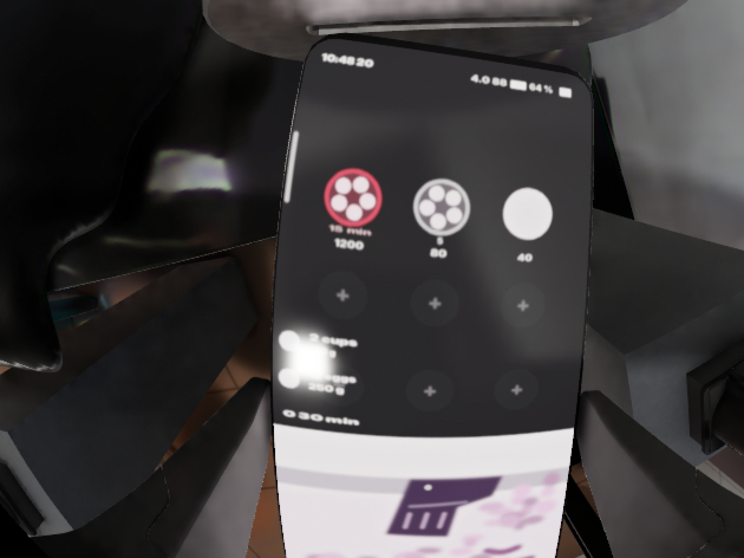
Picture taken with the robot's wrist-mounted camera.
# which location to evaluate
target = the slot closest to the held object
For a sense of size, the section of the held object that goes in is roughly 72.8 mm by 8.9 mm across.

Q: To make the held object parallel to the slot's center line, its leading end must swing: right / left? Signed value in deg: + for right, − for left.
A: -9
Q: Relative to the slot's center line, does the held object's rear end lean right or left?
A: left
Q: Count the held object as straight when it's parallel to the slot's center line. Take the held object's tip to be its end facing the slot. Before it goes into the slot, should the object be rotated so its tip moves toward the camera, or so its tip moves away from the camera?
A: It should be rotated so its tip moves toward the camera.
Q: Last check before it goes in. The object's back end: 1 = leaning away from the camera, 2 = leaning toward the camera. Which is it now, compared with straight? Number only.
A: 2
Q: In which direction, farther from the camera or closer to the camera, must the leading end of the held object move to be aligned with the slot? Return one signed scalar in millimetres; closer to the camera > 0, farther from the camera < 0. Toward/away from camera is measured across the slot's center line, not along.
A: 0.1
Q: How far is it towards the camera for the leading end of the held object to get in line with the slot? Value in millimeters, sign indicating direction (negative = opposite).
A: 0.1
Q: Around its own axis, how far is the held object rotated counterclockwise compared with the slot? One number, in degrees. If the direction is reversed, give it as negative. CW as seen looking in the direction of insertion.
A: -1
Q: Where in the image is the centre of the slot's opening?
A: [454, 23]
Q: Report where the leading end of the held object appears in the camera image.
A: [456, 51]
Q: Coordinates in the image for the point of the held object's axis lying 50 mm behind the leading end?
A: [438, 258]
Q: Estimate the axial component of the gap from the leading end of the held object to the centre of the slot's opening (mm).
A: 7.2 mm
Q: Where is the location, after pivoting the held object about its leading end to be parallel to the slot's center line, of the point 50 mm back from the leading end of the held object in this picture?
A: [473, 251]
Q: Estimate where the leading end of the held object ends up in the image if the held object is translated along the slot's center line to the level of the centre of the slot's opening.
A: [454, 23]
